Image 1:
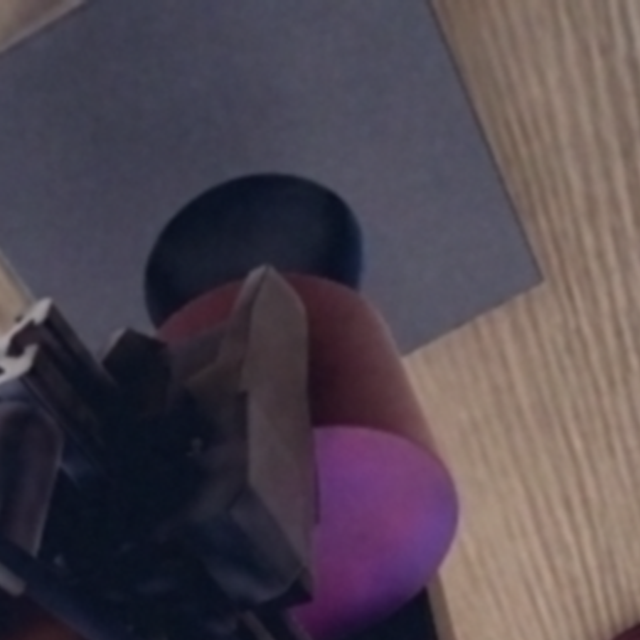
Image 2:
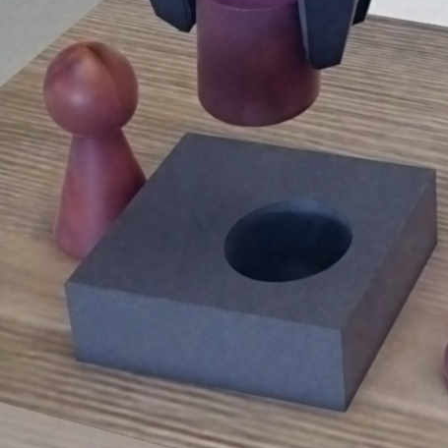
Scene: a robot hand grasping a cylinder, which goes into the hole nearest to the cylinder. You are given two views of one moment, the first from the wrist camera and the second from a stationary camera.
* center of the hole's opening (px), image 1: (256, 276)
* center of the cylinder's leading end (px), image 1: (261, 381)
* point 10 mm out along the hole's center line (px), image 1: (261, 294)
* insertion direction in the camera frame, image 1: [-0.16, -0.50, 0.85]
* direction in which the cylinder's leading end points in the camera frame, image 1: [-0.18, -0.58, 0.79]
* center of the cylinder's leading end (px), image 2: (259, 89)
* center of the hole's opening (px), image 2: (288, 239)
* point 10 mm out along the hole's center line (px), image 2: (286, 213)
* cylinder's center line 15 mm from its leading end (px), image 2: (260, 46)
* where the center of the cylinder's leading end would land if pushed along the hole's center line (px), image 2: (271, 241)
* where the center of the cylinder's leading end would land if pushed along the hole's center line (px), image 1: (233, 264)

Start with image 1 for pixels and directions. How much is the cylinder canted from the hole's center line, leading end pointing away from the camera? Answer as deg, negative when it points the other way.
-6

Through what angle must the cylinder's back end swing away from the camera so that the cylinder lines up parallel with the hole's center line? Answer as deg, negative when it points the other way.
-6

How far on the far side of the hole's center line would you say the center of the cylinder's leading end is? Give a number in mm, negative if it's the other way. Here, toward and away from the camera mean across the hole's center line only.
-4

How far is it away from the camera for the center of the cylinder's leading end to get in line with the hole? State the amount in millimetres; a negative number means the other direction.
+4

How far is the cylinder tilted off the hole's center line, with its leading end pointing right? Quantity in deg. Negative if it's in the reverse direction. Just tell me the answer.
0

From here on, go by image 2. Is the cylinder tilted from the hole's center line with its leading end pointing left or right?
left

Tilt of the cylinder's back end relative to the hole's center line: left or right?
right
